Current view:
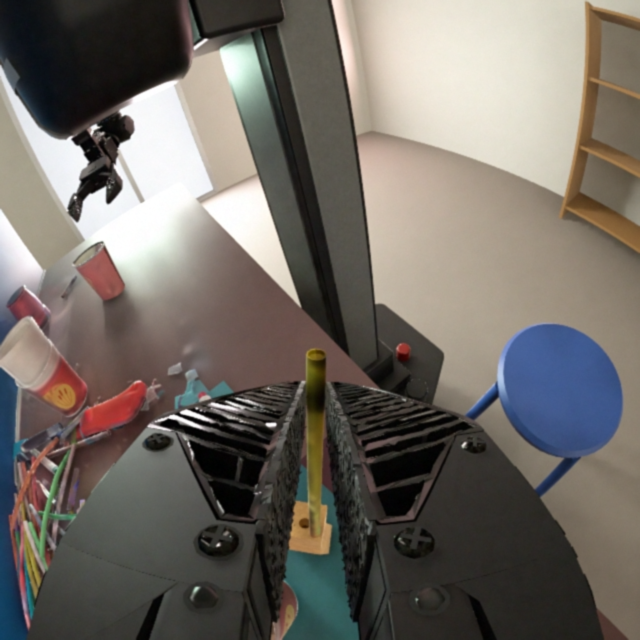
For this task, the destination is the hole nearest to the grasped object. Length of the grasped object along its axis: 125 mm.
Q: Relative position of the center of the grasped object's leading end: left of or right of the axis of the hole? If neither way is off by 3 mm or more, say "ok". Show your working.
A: Leading end at (314, 533), hole at (304, 523)
Gap along the axis ≈ 5.7 mm
Pushed straight in, it lands at (314, 536)
Its miss has a component of 9.7 px right
Scale that way ≈ 1.71 px/mm
Offset = 9.7 / 1.71 = 5.7 mm
=> right
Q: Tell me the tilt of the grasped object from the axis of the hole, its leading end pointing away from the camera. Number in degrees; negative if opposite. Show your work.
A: If it were straight, the grasped object would be seen about 18° from end-on
It's seen about 23° from end-on
Its back end leans 23 - 18 = 5° farther from the camera, so its leading end points closer to the camera
=> -5
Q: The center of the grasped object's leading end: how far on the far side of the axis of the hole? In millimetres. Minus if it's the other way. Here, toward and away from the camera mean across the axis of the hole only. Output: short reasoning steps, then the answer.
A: Leading end at (314, 533), hole at (304, 523)
Gap along the axis ≈ 5.7 mm
Pushed straight in, it lands at (314, 536)
Its miss has a component of 13.1 px closer to the camera
Scale that way ≈ 1.5 px/mm
Offset = 13.1 / 1.5 = 8.7 mm
=> -8.7
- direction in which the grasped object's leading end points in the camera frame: [-0.02, 0.88, 0.47]
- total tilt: 5°
